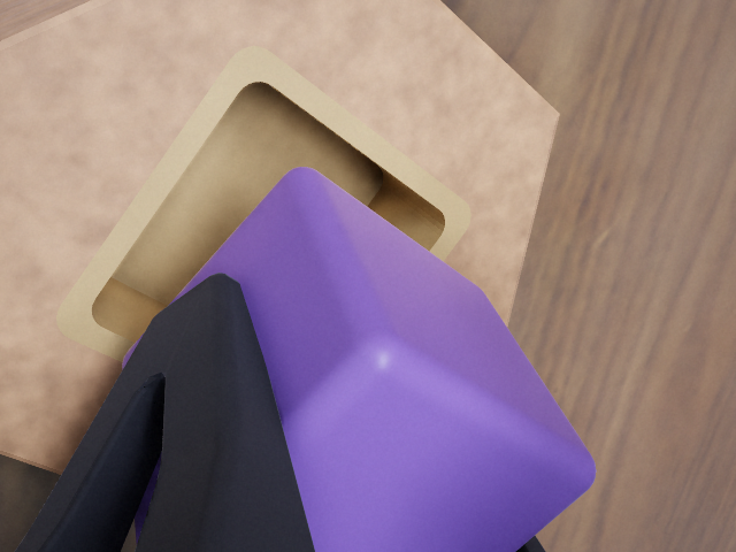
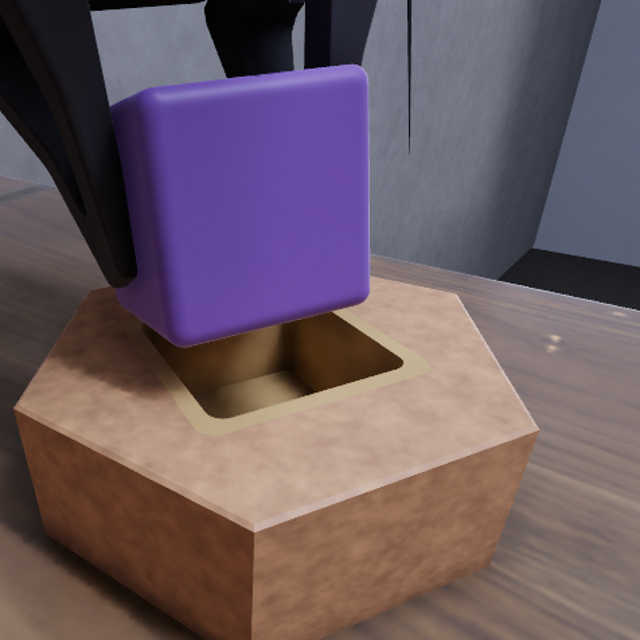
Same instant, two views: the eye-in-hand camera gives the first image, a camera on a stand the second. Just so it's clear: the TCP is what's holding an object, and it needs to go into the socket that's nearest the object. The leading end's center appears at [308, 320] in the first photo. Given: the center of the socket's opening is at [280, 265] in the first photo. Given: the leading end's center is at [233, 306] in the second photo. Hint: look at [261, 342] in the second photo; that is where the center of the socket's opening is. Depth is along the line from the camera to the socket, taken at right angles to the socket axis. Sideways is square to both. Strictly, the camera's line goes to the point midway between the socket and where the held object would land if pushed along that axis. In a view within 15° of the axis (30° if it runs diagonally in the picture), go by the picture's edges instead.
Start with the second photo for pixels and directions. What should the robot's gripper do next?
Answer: Swing the object's tail end 6° to the right and 10° toward the viewer, pivoting on its leading end. Move the object 6 mm to the right and 1 mm toward the viewer. Then guide it straight in.
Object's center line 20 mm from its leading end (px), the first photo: [340, 409]
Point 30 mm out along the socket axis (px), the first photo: [355, 356]
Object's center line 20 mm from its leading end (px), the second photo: [223, 210]
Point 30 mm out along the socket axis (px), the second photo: [266, 204]
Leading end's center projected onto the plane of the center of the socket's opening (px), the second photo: [233, 339]
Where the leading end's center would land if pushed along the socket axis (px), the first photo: [290, 298]
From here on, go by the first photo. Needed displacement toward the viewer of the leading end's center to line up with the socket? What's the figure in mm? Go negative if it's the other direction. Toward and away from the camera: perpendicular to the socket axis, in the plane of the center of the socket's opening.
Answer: +6
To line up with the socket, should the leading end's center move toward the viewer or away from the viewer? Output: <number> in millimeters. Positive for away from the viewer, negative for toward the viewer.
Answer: -6
